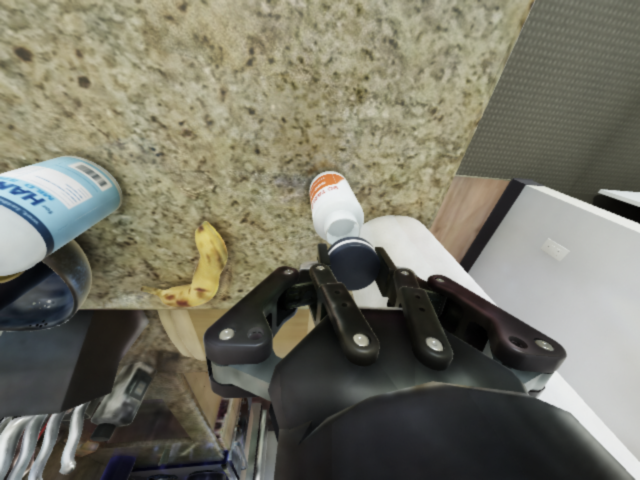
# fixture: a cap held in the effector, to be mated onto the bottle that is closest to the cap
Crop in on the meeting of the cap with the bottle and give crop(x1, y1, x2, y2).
crop(290, 190, 390, 290)
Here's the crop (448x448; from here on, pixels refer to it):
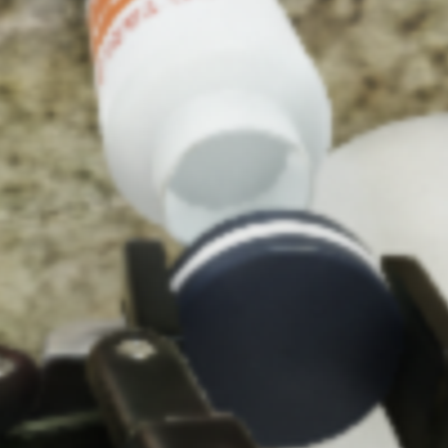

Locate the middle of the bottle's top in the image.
(237, 196)

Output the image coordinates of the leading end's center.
(270, 310)

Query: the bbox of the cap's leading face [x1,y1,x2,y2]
[157, 207, 385, 403]

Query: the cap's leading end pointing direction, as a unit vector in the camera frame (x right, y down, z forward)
[-0.02, -0.44, 0.90]

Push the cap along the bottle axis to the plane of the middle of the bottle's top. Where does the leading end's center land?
(237, 205)

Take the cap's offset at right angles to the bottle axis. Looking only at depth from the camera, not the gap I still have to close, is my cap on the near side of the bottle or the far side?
It's on the far side.

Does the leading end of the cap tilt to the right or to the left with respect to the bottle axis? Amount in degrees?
right, 0.9°

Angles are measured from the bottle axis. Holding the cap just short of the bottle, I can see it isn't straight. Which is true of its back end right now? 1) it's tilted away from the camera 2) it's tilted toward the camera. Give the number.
2

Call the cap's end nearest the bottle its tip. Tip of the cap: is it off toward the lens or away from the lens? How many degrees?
Away from the lens, 9.7°
